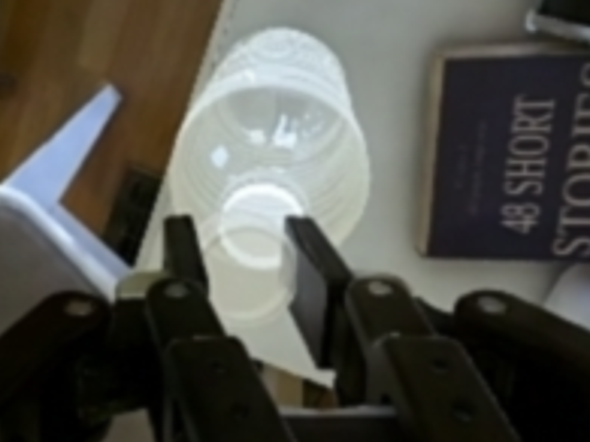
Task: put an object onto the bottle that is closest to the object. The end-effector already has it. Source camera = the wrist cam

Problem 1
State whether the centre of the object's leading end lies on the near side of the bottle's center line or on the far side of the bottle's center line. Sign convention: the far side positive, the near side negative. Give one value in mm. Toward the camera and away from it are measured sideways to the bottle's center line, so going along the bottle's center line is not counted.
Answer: 6.0
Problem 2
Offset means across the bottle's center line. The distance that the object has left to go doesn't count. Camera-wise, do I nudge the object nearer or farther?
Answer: nearer
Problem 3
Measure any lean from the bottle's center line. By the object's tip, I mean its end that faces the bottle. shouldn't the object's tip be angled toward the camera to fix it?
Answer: yes
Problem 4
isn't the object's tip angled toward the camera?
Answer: no
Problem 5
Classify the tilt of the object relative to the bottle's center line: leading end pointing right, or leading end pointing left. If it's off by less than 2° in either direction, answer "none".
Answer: Left
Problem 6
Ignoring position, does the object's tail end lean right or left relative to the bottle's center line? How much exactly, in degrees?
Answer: 14° right
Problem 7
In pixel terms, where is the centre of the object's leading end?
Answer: (237, 262)
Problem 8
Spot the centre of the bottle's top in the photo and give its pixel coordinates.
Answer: (260, 231)
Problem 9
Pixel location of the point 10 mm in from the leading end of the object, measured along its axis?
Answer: (244, 274)
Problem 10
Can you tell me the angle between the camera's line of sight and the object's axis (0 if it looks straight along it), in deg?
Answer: 20
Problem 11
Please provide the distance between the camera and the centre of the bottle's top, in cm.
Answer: 17.3 cm
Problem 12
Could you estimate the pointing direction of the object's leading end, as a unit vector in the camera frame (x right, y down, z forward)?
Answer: [-0.02, -0.18, 0.98]
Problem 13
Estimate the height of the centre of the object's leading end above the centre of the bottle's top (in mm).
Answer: 7.9
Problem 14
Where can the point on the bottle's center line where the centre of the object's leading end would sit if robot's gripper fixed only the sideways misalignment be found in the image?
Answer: (259, 244)
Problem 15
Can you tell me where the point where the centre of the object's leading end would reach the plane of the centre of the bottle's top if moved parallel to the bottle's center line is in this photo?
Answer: (239, 248)
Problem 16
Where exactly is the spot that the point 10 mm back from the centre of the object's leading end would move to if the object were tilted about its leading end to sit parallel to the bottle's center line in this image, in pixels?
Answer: (233, 280)
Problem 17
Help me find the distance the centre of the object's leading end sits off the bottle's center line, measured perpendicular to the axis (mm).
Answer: 7.7
